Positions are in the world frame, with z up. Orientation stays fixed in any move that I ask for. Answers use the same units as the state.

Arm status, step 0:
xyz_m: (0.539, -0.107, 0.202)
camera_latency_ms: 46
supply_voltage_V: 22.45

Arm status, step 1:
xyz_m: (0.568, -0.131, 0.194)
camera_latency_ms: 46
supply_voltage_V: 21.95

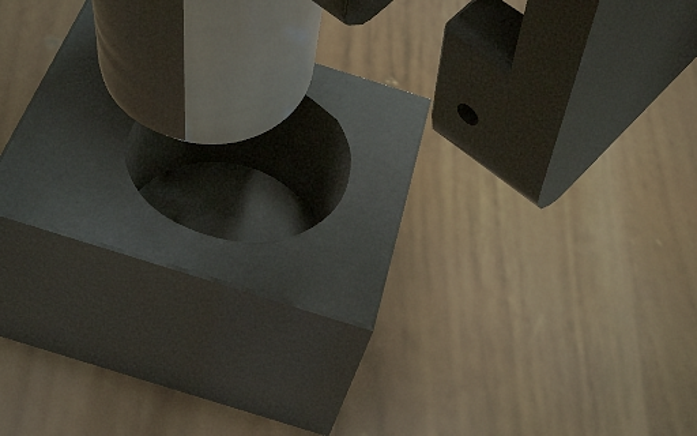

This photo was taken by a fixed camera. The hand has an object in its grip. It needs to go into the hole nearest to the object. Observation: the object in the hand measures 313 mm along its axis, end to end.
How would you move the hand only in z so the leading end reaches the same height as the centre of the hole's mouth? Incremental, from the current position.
(0.000, 0.000, -0.007)

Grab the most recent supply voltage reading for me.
21.95 V

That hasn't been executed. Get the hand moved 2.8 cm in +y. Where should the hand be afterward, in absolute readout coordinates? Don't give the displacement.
(0.568, -0.103, 0.194)
